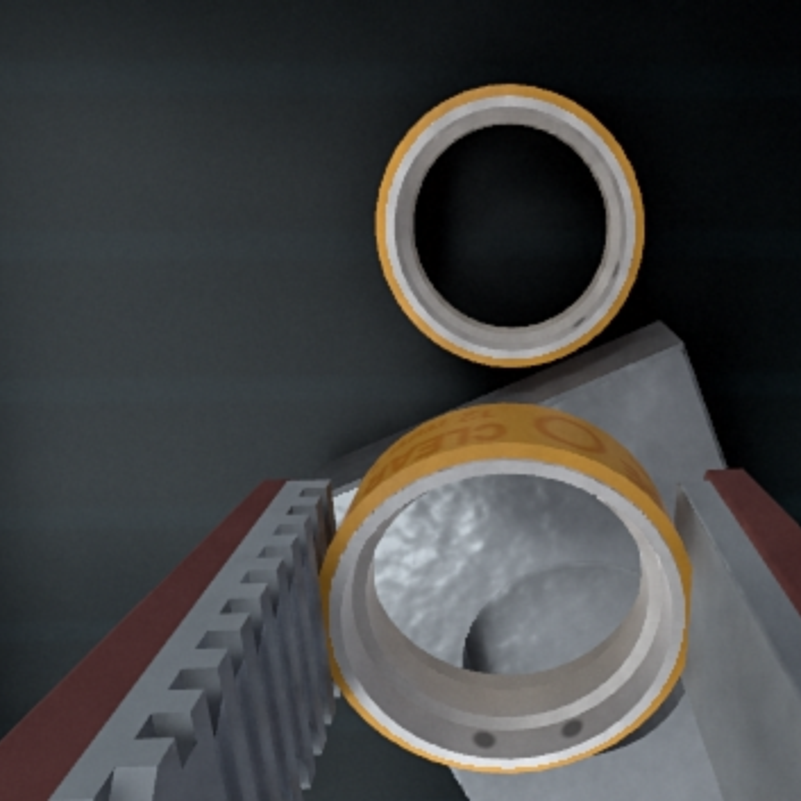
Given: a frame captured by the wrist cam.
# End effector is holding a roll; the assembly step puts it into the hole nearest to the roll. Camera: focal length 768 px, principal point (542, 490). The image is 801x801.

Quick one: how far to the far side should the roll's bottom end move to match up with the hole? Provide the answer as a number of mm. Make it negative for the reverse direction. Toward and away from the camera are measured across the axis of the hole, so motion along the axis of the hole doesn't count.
33
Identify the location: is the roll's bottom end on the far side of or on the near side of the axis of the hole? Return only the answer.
near side
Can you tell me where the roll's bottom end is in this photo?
(508, 558)
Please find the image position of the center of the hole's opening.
(578, 665)
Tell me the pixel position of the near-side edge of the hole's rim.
(569, 562)
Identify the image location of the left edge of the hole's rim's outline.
(462, 676)
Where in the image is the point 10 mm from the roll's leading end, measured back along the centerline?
(508, 607)
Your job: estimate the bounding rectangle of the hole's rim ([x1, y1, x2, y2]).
[462, 561, 692, 756]
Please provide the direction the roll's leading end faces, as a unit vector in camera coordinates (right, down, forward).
[-0.04, -0.38, 0.93]
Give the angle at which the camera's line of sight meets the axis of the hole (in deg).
36
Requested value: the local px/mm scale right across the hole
6.5
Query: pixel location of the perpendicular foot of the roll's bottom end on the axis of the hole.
(597, 791)
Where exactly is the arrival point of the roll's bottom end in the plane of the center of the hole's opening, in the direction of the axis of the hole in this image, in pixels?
(507, 470)
